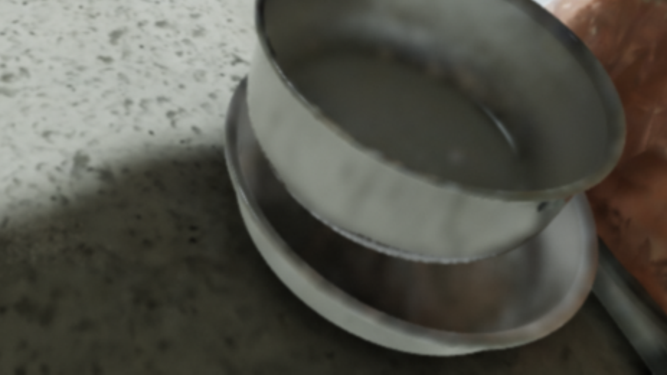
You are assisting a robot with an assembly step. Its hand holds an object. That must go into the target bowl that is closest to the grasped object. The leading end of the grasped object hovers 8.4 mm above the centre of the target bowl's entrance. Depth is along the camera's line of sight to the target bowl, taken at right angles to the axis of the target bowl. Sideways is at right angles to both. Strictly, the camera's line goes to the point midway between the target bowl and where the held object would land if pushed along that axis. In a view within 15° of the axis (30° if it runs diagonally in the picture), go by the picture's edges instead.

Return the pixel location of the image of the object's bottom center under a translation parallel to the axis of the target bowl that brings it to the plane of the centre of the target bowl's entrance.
(384, 159)
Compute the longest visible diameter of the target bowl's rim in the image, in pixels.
386 px
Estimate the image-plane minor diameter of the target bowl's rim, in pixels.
246 px
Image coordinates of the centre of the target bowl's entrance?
(416, 159)
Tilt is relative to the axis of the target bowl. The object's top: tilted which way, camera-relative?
Toward the camera.
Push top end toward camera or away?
away
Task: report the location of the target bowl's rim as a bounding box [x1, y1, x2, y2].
[235, 41, 590, 332]
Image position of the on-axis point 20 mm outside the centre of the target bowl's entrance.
(440, 117)
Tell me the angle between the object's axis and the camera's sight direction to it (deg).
49°
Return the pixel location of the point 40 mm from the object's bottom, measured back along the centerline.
(440, 49)
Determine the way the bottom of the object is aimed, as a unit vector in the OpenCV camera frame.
[-0.27, 0.75, 0.61]
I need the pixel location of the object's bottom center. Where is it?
(393, 142)
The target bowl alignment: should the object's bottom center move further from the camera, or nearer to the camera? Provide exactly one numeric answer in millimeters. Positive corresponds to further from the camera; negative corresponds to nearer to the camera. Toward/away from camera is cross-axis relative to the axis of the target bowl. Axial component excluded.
8.6
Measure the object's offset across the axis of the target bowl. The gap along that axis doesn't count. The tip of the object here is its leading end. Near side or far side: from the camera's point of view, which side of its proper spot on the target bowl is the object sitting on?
Near side
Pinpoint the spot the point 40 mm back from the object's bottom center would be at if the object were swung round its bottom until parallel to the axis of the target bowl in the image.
(443, 49)
